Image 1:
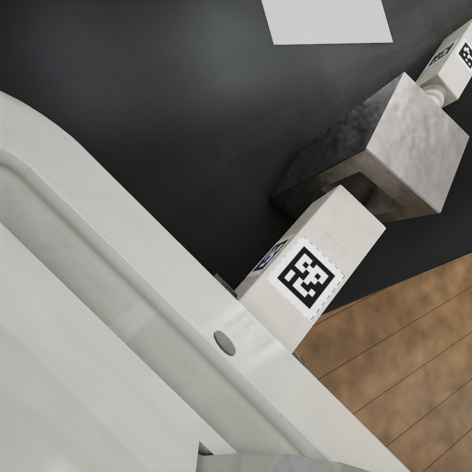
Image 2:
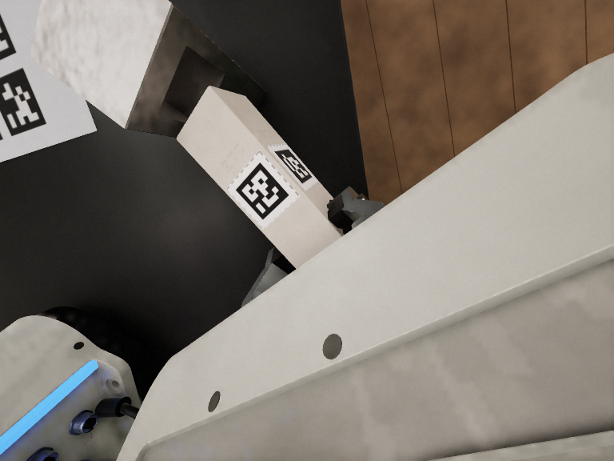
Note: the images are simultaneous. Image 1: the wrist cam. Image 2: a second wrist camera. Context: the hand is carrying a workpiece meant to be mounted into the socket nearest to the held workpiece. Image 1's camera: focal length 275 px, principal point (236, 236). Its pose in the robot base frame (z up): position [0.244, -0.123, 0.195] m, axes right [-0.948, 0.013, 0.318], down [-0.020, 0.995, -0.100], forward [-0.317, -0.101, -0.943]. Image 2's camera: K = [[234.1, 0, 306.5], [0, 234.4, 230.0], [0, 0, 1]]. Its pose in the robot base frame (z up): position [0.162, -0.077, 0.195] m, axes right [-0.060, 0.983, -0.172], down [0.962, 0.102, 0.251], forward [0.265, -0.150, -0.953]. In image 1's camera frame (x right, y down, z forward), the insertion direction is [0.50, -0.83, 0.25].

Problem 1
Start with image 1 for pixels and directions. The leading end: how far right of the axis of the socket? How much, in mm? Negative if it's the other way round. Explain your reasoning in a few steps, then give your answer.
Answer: Leading end at (345, 214), socket at (359, 197)
Gap along the axis ≈ 14.0 mm
Pushed straight in, it lands at (355, 193)
Its miss has a component of 5.0 px left
Scale that way ≈ 1.89 px/mm
Offset = 5.0 / 1.89 = 2.6 mm
Final answer: -2.6

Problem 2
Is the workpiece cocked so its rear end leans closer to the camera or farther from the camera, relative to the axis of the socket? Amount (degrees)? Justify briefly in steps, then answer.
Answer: If it were straight, the workpiece would be seen about 61° from end-on
It's seen about 57° from end-on
Its rear end leans 61 - 57 = 4° closer to the camera, so its leading end points farther from the camera
Final answer: closer, 4 degrees

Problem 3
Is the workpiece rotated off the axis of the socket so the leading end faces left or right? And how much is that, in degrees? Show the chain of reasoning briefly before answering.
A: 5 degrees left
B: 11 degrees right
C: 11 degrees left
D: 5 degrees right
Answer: Leading end at (345, 214)
50 mm back along its center line: (289, 282)
If it were straight, that would be at (306, 295)
The difference has a component of 20.5 px left
At about 2.1 px/mm, that's 20.5 / 2.1 = 9.8 mm
Its rear end leans asin(9.8 / 50) = 11° that way, so its leading end points right
Final answer: B

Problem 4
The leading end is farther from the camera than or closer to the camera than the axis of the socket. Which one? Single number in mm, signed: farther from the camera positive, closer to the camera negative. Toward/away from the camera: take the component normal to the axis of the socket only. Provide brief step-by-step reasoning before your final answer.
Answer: Image 1: leading end at (345, 214), socket at (359, 197)
Image 2: leading end at (212, 115), socket at (194, 92)
Let g be the gap along the axis, d the offset away from image 1's camera, and s the offset to the right in image 1
s ≈ -2.6 mm
In image 1 it looks 10.3 mm out along the axis: 0.84 g + 0.54 d = 10.3
In image 2 it looks 3.8 mm across the axis (down is positive): -0.64 d - 0.77 s = 3.8
Solving: g = 14.1 mm, d = -2.8 mm
Final answer: -2.8

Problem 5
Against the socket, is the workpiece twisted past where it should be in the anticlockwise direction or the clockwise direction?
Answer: anticlockwise

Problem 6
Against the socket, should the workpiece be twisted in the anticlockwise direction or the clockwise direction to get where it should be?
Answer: clockwise
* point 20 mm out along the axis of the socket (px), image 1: (345, 227)
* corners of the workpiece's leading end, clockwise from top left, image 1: (312, 202), (341, 183), (387, 227), (349, 239)
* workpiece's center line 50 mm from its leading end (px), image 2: (278, 189)
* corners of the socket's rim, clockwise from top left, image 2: (186, 45), (225, 74), (199, 126), (157, 114)
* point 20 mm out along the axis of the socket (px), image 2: (225, 116)
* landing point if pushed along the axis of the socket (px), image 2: (190, 99)
